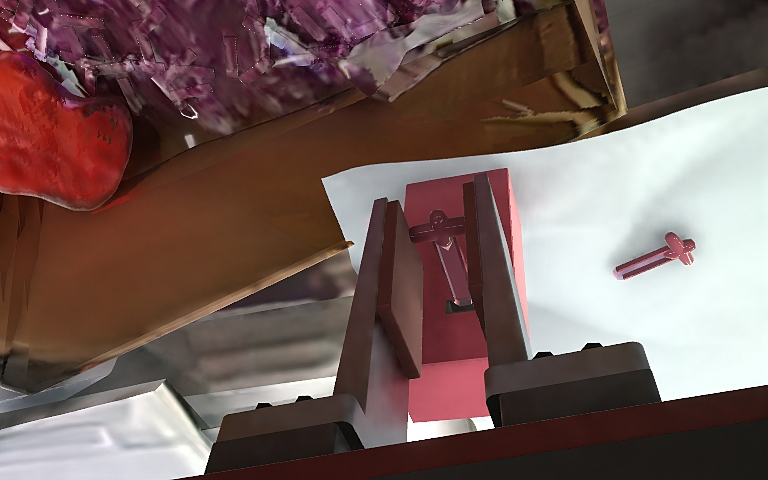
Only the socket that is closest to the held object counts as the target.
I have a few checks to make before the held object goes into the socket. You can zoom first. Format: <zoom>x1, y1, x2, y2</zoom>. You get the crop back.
<zoom>410, 200, 550, 340</zoom>
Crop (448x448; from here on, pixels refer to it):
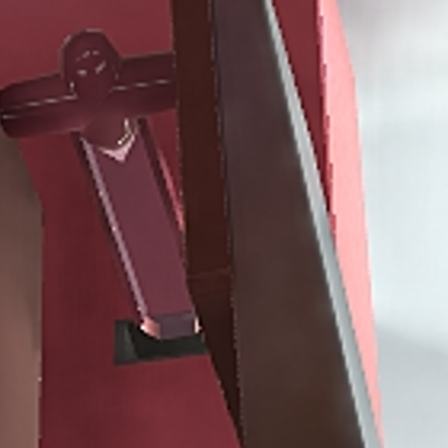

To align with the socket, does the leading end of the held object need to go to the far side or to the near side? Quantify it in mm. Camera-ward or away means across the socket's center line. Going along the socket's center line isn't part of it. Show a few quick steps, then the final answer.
Leading end at x=178, y=329, socket at x=172, y=335
Gap along the axis ≈ 2.5 mm
Pushed straight in, it lands at x=184, y=347
Its miss has a component of 15.4 px to the near side
Scale that way ≈ 8.45 px/mm
Offset = 15.4 / 8.45 = 1.8 mm
=> far side, 1.8 mm

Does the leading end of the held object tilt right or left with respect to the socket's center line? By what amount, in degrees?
0°

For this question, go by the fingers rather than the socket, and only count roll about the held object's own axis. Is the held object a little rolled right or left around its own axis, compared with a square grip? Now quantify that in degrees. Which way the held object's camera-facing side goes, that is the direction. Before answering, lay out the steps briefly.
Across its leading end, its midline runs from x=147, y=335 to x=209, y=324
Square in the fingers, that would run from x=147, y=336 to x=209, y=323
So it's rolled about 2° left
=> left, 2°

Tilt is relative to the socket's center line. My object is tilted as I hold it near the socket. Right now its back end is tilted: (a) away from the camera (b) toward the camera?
a

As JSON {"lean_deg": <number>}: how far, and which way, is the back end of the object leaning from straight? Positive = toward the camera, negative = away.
{"lean_deg": -9}

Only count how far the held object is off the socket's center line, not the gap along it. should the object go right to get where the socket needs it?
no

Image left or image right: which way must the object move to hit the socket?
Image left
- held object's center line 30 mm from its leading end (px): x=85, y=48
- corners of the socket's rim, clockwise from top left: x=125, y=323, x=219, y=310, x=220, y=348, x=124, y=360
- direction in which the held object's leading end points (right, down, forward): [0.31, 0.80, 0.52]
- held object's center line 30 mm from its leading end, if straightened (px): x=96, y=82
